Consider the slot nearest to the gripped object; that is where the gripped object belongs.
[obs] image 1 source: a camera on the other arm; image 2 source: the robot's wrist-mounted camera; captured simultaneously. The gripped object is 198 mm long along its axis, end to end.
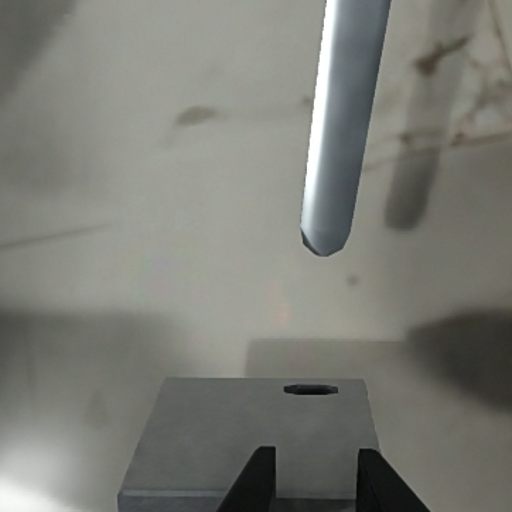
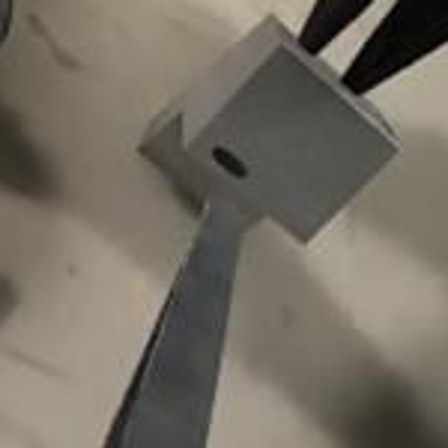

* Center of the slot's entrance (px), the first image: x=310, y=389
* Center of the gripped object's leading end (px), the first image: x=321, y=254
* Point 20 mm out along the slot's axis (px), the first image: x=311, y=309
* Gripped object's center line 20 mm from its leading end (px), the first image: x=333, y=166
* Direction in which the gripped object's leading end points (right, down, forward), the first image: [-0.13, 0.98, 0.13]
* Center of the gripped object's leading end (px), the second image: x=227, y=207
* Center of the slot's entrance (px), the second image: x=230, y=162
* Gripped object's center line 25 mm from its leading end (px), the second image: x=215, y=249
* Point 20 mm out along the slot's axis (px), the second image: x=234, y=190
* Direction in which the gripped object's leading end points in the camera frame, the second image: [0.22, -0.41, 0.88]
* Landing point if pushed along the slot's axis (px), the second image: x=221, y=161
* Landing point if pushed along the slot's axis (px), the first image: x=320, y=386
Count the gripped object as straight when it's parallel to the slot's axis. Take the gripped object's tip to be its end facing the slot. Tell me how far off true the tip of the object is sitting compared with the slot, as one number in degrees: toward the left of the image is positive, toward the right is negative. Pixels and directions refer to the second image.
-9°
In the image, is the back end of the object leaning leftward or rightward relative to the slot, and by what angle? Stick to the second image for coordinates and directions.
Leftward, 9°
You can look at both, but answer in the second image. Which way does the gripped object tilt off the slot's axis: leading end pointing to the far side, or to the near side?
Far side
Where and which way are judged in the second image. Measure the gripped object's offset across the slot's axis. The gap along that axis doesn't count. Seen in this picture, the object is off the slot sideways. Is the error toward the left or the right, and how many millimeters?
Toward the left, 2.4 mm
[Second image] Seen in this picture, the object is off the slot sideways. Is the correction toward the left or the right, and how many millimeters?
Toward the right, 2.4 mm
